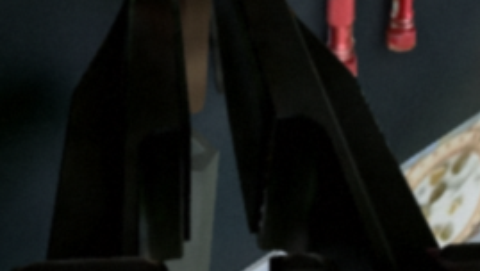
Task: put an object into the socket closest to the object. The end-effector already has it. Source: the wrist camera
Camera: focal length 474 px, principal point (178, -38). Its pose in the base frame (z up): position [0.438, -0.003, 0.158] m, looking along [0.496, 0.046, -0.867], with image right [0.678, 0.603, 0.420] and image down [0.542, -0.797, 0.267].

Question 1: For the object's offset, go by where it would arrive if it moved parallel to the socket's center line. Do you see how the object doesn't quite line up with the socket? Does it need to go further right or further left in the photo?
It needs to go further left.
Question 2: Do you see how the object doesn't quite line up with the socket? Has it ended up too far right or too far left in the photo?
It's ended up too far right.
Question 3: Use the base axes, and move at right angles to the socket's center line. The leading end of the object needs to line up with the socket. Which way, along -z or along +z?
+z
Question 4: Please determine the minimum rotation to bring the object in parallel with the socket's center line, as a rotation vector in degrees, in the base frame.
[-7, -5, -8]
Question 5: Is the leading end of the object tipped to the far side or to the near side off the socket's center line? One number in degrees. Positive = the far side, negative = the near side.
11.5
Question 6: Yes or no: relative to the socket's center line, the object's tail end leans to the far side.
no
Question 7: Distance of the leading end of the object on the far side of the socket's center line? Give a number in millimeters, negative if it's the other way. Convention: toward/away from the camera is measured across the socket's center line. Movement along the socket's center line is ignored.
2.8
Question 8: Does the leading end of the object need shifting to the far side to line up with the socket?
no
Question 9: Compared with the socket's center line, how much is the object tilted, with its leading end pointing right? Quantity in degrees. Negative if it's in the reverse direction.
3.1
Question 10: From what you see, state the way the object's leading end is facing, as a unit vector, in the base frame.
[0.72, -0.68, -0.15]
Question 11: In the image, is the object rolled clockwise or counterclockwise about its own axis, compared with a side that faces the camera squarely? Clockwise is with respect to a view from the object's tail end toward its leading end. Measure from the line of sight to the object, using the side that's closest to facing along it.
counterclockwise
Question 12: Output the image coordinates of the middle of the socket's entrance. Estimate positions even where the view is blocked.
(182, 149)
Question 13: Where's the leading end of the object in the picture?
(195, 109)
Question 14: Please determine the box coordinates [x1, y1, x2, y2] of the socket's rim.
[163, 139, 202, 161]
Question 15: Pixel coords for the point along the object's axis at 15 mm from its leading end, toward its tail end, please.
(195, 64)
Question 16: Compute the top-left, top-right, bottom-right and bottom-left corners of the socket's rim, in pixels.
(163, 149), (191, 139), (202, 150), (173, 161)
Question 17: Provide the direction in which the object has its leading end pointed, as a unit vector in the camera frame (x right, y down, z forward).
[0.02, 0.89, 0.46]
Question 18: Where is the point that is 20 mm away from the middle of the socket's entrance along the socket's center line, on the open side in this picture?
(187, 82)
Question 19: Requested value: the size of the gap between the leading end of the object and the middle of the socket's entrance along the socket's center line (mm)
10.7 mm
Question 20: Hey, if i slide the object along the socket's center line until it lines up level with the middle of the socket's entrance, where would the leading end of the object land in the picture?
(192, 143)
